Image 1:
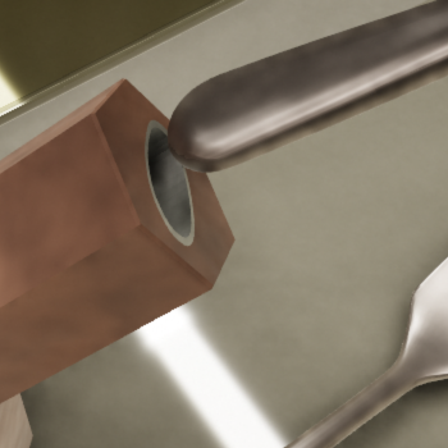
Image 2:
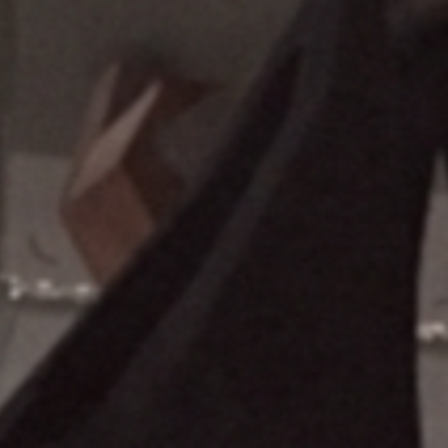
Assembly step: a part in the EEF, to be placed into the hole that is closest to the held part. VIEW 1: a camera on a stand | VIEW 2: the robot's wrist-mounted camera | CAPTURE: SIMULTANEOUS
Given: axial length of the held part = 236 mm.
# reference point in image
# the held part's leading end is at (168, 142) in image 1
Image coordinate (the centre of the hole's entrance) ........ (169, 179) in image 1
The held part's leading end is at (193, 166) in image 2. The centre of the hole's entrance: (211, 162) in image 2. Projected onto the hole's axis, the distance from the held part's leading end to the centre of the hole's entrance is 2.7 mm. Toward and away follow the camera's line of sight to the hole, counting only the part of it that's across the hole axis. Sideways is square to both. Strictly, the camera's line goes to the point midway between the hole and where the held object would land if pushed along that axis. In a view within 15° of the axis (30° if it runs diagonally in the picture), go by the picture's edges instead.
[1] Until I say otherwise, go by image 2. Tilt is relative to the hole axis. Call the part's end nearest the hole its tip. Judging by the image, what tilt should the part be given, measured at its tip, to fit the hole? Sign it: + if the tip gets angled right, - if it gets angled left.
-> 7°
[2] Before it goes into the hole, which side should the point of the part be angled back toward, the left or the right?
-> It should be angled back toward the right.
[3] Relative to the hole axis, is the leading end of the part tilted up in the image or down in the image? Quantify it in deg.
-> 9° down
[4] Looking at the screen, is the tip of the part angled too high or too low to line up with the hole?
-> Too low
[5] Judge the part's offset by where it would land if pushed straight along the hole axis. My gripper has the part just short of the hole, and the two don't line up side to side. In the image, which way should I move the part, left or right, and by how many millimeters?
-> Right, 4.5 mm
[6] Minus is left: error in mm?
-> -4.5 mm
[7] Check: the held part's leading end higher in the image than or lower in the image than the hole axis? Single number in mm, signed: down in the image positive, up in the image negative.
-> 1.6
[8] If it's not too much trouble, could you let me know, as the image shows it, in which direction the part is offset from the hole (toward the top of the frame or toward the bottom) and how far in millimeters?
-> Toward the bottom of the frame, 1.6 mm
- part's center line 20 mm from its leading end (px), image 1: (294, 92)
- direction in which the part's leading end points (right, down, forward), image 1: [-0.86, 0.29, 0.42]
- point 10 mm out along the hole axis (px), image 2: (230, 150)
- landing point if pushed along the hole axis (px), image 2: (188, 169)
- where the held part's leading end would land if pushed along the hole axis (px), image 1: (153, 151)
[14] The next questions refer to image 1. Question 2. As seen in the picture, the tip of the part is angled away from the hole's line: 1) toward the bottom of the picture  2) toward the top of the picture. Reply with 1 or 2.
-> 2
